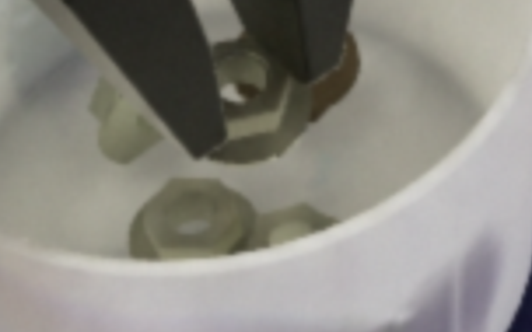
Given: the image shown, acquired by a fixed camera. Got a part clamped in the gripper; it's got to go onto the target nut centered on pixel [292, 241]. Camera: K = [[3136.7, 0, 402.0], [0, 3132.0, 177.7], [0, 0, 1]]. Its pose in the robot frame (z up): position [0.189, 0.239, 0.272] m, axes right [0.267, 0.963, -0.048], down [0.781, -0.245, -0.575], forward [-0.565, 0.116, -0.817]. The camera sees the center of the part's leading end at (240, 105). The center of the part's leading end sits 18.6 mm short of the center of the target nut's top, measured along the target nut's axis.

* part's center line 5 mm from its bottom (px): (240, 79)
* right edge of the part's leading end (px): (311, 97)
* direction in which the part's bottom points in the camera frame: [-0.04, 0.47, 0.88]
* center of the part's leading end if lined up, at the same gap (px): (278, 133)
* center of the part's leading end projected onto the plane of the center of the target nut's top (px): (256, 212)
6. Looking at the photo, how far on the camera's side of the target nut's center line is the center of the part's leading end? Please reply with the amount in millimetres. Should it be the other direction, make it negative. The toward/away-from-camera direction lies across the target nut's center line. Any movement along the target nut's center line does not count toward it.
-4.1
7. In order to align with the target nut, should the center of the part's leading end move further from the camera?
no
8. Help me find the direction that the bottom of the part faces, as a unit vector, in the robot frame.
[-0.14, -0.05, -0.99]
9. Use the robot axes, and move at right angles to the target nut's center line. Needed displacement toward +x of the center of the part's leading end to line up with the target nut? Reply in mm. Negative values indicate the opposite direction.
+4.5
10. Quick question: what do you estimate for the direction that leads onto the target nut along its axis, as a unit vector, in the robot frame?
[0.00, 0.00, -1.00]
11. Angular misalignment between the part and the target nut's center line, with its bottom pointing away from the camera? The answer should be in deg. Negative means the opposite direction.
+7.8
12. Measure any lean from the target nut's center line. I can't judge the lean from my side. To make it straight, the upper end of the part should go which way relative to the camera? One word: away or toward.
away
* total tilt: 8.7°
